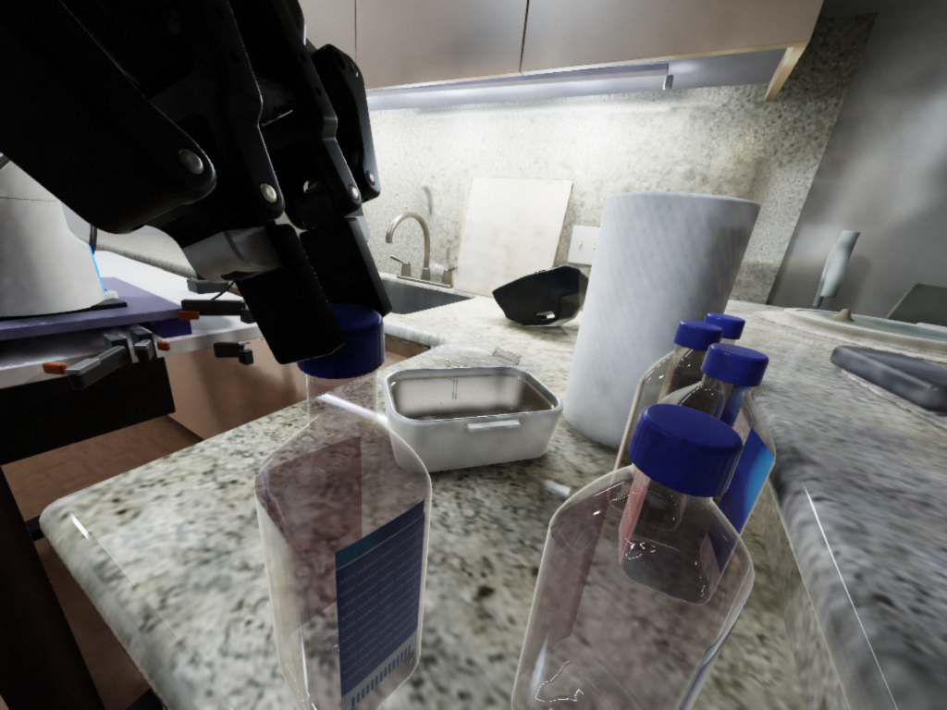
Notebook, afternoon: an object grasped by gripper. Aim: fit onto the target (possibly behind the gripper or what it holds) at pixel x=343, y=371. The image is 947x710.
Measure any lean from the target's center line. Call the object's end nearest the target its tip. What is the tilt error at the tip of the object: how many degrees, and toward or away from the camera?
6° away from the camera
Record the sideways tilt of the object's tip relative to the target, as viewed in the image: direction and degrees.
Right, 2°
